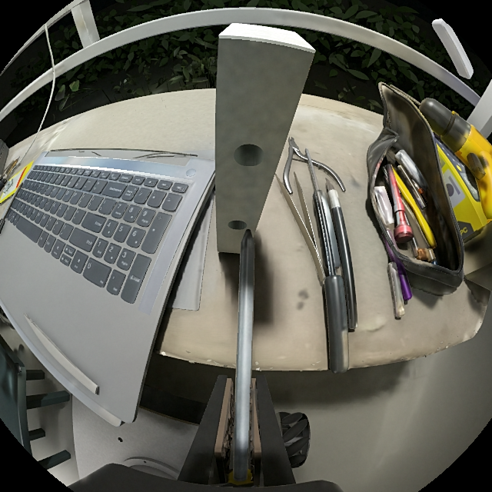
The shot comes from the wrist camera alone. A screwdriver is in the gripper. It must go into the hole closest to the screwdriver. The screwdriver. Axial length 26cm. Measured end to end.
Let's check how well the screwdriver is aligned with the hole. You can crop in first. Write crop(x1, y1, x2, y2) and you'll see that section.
crop(210, 190, 310, 290)
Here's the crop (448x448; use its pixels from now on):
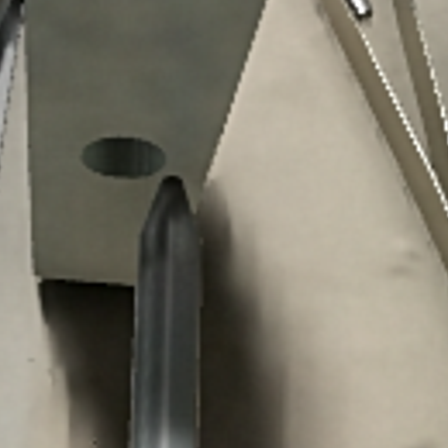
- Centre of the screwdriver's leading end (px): (171, 174)
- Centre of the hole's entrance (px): (123, 158)
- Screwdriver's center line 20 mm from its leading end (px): (167, 324)
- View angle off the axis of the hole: 61.3°
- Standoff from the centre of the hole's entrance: 0.0008 m
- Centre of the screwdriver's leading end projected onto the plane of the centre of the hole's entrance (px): (171, 169)
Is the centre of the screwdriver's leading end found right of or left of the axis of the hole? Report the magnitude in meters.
0.0062 m right
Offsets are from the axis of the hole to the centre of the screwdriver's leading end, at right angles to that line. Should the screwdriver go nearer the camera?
Yes
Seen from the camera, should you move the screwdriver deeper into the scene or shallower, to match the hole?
Shallower
